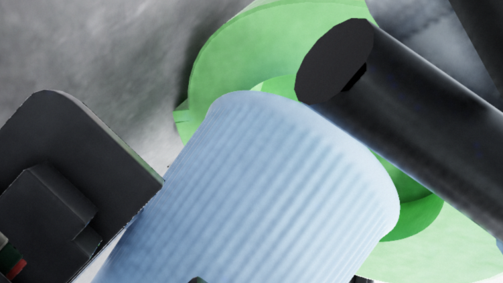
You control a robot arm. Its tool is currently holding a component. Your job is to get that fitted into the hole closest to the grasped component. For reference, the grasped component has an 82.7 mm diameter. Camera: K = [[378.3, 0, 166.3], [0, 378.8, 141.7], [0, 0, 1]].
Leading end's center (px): x=289, y=168
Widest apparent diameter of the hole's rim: 228 px
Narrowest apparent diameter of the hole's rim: 146 px
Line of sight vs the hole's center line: 48°

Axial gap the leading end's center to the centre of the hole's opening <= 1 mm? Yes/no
No
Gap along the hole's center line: 14.2 mm

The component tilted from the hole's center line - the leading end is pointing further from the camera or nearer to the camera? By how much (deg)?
Nearer, 10°

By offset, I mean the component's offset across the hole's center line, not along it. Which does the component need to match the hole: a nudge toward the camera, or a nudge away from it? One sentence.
It needs a nudge away from the camera.

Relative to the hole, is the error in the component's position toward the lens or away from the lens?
Toward the lens
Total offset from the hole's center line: 10.1 mm
